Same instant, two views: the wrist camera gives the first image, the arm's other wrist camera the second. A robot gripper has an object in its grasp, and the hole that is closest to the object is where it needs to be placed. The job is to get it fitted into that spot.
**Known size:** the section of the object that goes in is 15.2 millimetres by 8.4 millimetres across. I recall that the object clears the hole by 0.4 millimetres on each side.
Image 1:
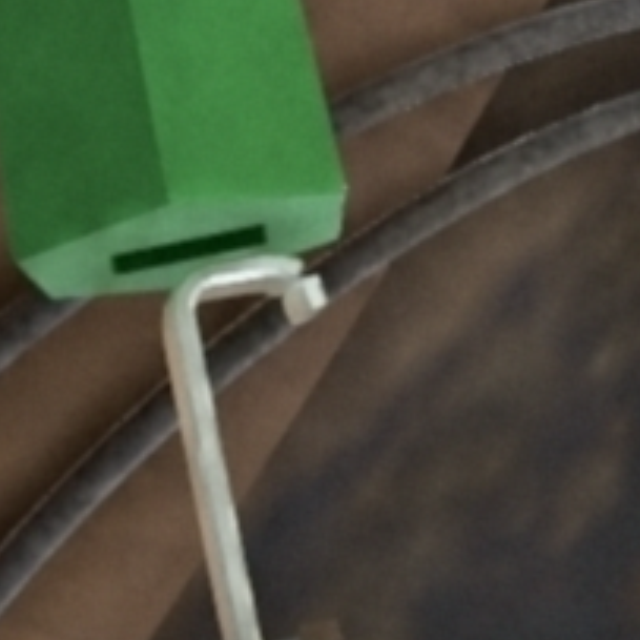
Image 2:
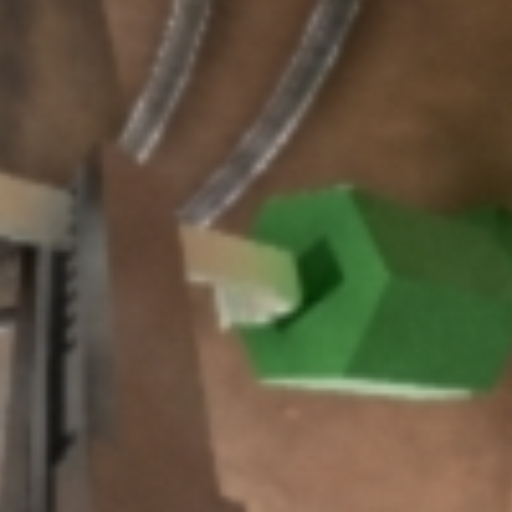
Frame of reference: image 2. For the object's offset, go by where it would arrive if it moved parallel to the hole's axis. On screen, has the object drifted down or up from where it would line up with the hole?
Down
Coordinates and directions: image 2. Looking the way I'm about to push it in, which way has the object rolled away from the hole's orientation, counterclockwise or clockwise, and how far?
Clockwise, 12°.
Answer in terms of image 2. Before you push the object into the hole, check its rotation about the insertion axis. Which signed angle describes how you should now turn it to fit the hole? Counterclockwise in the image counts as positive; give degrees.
+12°
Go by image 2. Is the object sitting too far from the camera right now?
Yes
